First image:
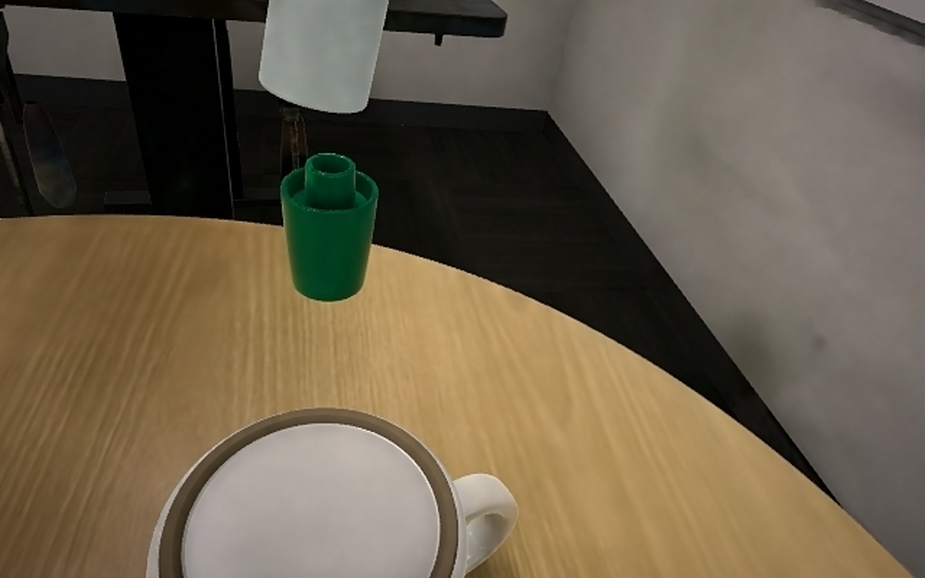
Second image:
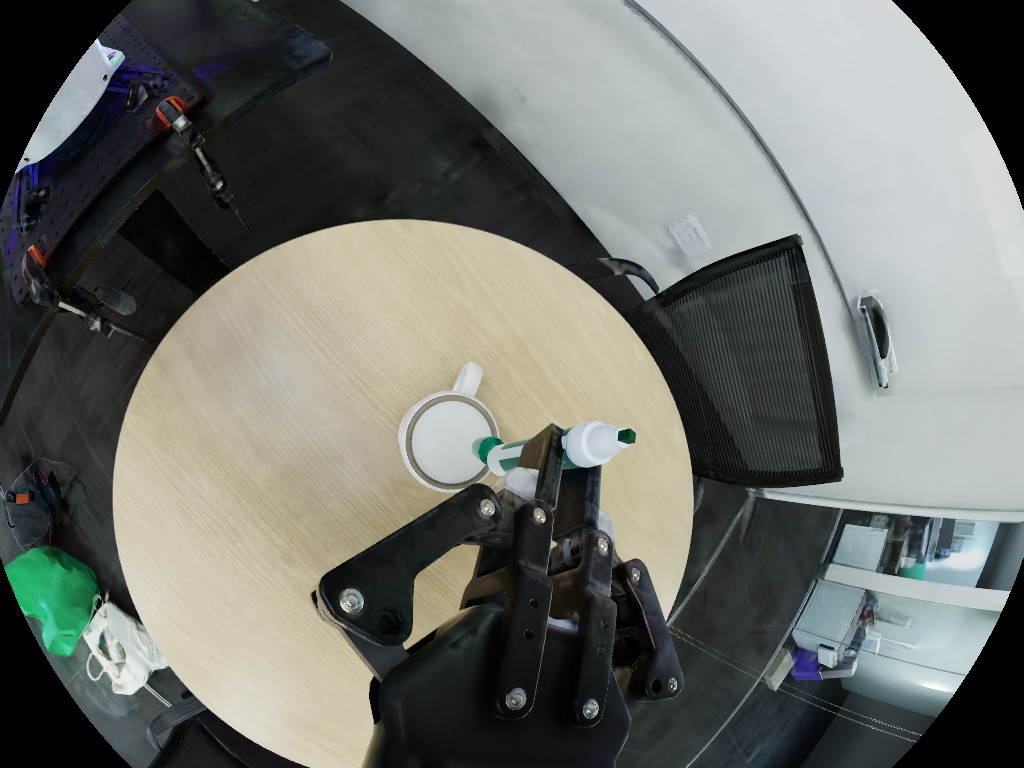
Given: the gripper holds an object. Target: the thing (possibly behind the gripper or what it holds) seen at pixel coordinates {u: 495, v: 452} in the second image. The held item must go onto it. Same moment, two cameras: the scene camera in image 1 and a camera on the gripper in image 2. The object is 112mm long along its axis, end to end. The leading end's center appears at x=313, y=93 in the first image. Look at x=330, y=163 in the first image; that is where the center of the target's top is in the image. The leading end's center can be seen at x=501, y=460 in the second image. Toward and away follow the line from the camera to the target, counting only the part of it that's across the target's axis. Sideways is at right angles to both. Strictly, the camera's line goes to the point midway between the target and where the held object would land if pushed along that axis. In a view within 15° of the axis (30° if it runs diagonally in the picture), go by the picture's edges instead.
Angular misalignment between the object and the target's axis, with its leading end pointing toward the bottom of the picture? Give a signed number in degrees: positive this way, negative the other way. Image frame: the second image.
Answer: +11
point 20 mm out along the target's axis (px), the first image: x=333, y=57
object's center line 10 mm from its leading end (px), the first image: x=324, y=33
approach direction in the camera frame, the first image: [-0.16, 0.77, 0.62]
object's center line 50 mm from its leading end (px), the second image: x=542, y=453
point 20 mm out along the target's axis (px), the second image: x=506, y=455
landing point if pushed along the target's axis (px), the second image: x=493, y=457
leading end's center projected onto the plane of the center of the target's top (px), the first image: x=313, y=167
